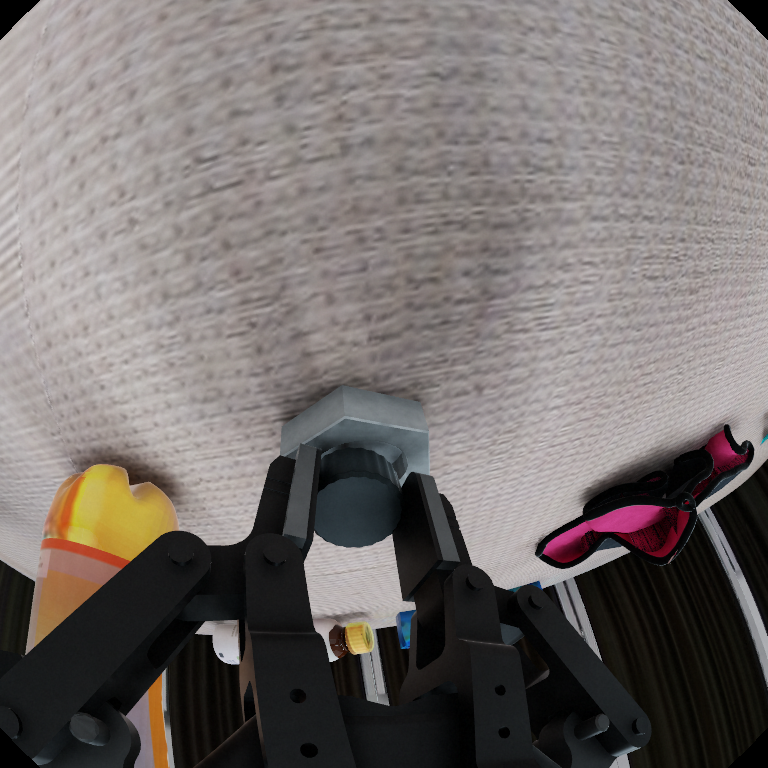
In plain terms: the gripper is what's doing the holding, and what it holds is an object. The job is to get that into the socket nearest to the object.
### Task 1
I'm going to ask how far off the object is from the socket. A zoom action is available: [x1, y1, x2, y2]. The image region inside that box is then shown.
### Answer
[260, 360, 480, 580]
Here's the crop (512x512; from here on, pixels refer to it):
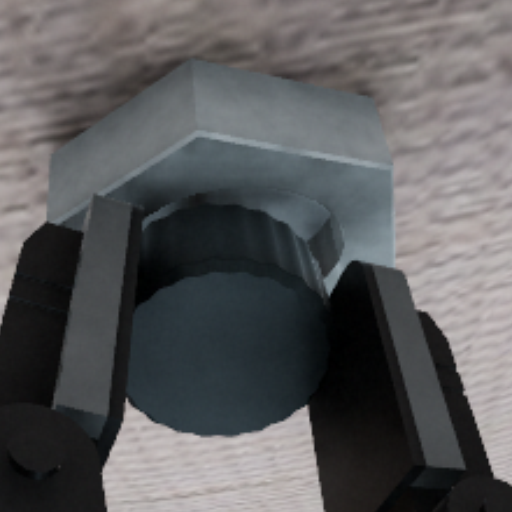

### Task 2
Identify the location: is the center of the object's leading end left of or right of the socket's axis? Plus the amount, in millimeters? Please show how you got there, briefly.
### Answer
Leading end at [215, 297], socket at [234, 257]
Gap along the axis ≈ 8.0 mm
Pushed straight in, it lands at [210, 252]
Its miss has a component of 22.4 px left
Scale that way ≈ 6.51 px/mm
Offset = 22.4 / 6.51 = 3.4 mm
Answer: Left, 3.4 mm

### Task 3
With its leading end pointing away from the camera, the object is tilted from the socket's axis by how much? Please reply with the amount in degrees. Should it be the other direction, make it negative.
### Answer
24
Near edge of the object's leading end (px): [203, 203]
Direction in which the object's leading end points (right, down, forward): [-0.14, -0.30, 0.94]
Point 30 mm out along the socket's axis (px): [258, 436]
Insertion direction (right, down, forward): [-0.14, -0.67, 0.73]
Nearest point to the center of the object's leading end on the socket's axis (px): [239, 301]
